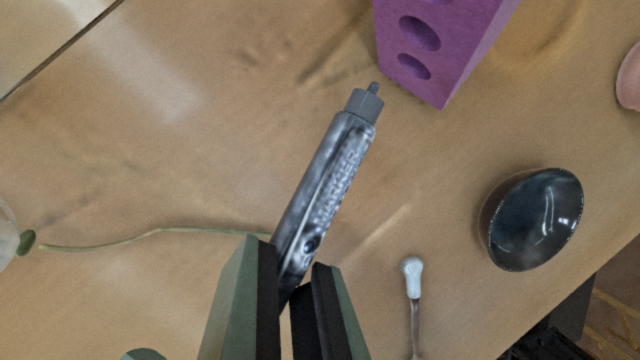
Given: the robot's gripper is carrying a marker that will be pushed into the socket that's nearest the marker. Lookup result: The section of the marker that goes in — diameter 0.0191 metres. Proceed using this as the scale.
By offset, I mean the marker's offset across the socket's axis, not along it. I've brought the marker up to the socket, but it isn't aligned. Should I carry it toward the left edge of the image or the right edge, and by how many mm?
The right edge, 2.3 mm

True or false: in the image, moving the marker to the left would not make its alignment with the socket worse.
False

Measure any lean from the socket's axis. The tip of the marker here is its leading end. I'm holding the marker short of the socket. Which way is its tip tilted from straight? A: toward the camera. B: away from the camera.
B

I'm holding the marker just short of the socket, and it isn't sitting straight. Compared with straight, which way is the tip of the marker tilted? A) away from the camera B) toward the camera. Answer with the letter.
A

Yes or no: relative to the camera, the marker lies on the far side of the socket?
No

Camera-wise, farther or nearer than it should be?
Nearer

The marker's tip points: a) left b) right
a

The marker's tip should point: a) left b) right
b
